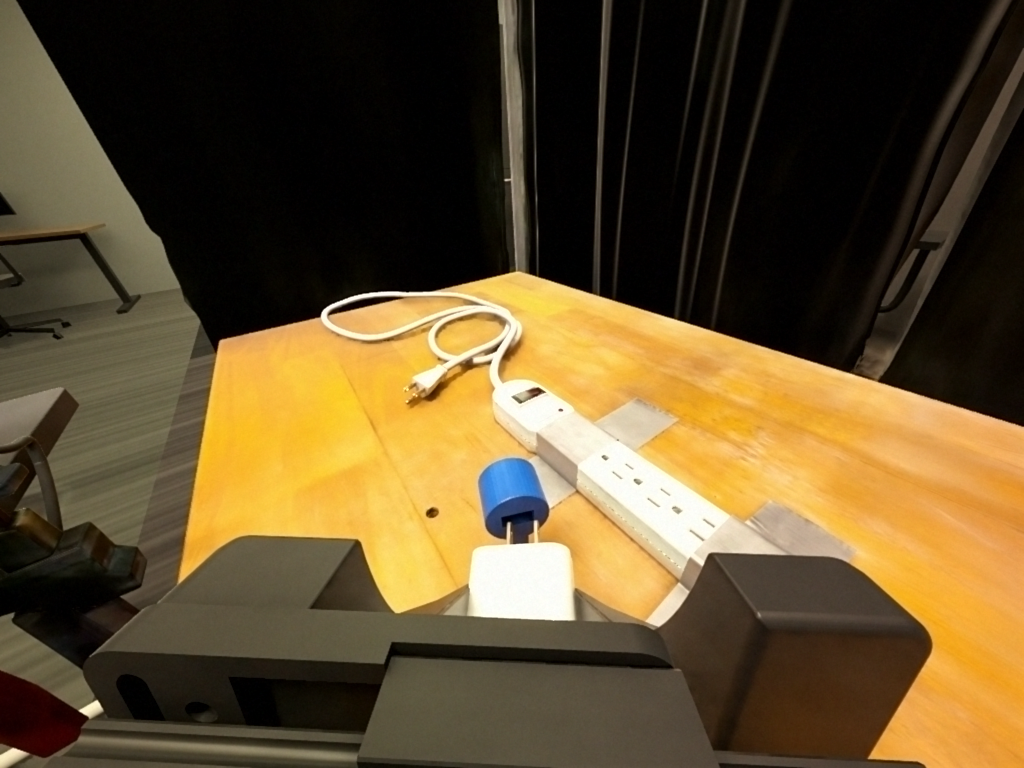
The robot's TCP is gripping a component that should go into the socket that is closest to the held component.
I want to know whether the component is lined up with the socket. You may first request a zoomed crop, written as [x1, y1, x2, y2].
[440, 450, 620, 630]
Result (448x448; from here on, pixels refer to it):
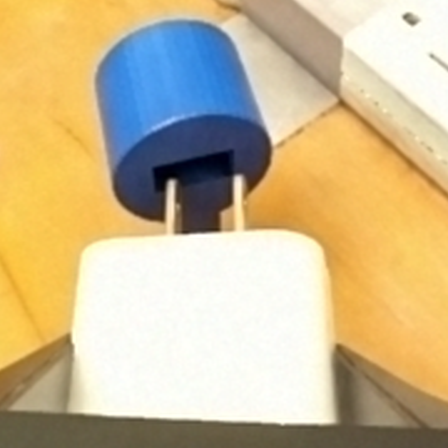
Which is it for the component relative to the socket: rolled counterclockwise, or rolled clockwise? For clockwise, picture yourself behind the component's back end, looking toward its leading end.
counterclockwise
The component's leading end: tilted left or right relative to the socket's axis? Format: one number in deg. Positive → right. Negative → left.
16
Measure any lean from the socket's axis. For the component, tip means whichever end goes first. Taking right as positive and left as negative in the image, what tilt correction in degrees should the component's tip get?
-16°
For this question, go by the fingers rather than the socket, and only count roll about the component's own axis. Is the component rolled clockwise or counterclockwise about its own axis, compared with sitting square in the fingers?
counterclockwise
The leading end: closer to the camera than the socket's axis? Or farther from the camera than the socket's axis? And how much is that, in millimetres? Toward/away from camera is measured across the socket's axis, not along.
0.8 mm farther
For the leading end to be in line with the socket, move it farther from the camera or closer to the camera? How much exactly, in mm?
0.8 mm closer
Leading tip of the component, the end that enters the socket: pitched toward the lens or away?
Toward the lens
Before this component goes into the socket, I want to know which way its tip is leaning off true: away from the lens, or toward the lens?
Toward the lens
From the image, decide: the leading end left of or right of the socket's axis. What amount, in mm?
2.0 mm right
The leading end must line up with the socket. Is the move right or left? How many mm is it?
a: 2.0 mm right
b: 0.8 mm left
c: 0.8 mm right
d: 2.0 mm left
d
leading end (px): [207, 180]
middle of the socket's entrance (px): [194, 171]
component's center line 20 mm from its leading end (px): [206, 292]
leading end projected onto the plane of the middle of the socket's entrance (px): [205, 170]
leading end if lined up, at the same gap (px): [196, 181]
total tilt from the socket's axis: 18 deg
